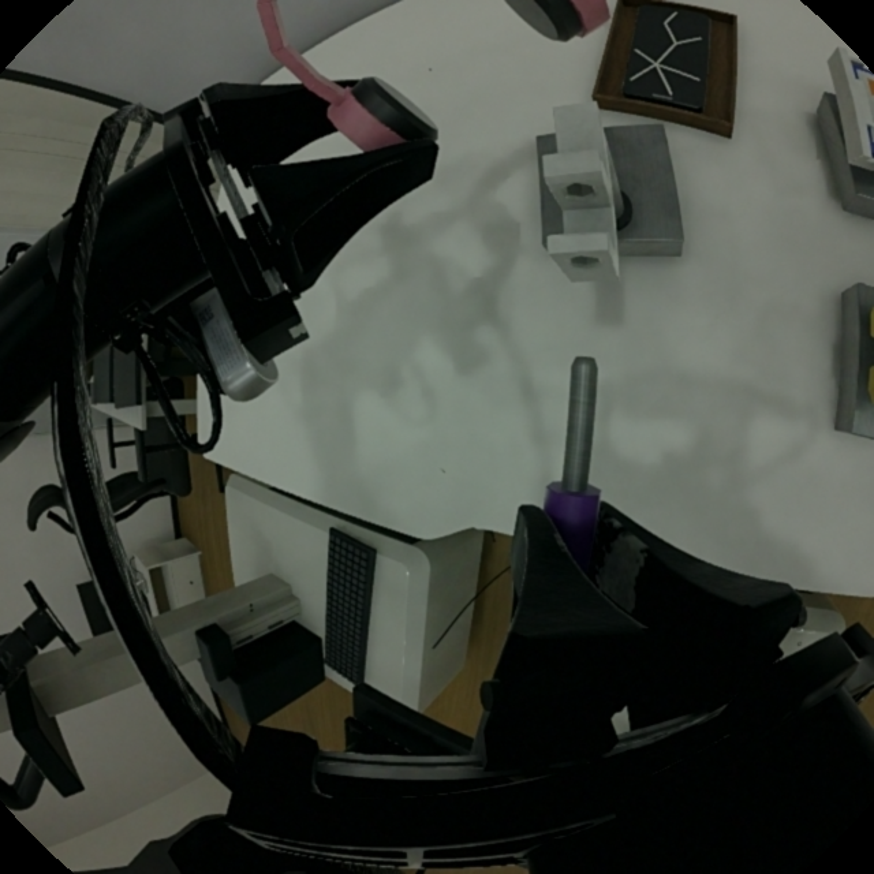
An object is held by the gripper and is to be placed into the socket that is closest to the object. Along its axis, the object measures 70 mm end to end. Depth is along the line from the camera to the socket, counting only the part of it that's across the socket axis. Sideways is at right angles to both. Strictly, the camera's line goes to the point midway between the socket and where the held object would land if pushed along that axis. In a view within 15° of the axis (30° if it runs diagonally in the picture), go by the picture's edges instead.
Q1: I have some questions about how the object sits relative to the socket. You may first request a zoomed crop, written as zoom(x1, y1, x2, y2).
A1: zoom(420, 200, 740, 520)
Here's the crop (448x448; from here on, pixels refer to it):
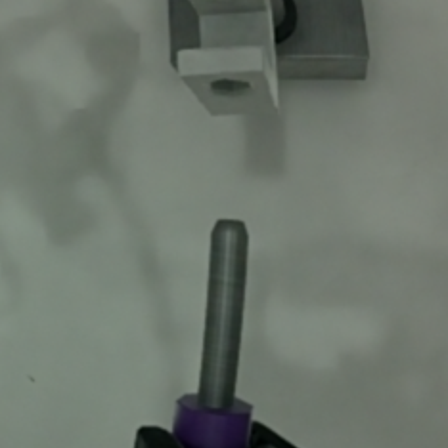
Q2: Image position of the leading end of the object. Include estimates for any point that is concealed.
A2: (230, 220)
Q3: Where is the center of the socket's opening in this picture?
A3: (228, 88)
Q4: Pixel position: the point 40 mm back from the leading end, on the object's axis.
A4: (214, 411)
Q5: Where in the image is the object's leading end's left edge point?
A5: (214, 218)
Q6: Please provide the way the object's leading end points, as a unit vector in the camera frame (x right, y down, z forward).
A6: [0.04, -0.99, -0.16]
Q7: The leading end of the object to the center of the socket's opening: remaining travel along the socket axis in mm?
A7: 30 mm
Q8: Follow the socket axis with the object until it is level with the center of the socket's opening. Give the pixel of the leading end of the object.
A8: (228, 79)
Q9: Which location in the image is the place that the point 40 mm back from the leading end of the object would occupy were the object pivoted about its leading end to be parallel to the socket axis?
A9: (218, 413)
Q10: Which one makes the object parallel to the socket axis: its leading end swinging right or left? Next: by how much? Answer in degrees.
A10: left, 1.4°
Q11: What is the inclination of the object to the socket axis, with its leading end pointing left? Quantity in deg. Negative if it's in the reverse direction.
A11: -1.4
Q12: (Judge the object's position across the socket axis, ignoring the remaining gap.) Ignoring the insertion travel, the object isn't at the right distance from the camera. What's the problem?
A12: It's too close to the camera.
